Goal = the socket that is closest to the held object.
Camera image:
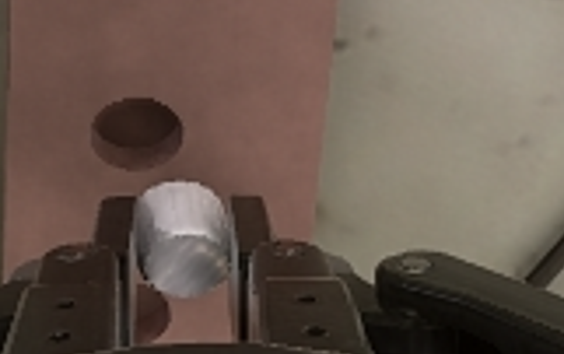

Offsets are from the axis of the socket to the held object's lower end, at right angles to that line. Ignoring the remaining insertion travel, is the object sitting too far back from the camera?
Yes.

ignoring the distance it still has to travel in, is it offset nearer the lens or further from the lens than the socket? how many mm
further from the lens, 9.5 mm

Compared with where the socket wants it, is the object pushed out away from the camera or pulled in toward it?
Pushed out

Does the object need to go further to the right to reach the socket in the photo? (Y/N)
N

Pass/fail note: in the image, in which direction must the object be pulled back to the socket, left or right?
Left

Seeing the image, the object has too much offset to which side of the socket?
The right
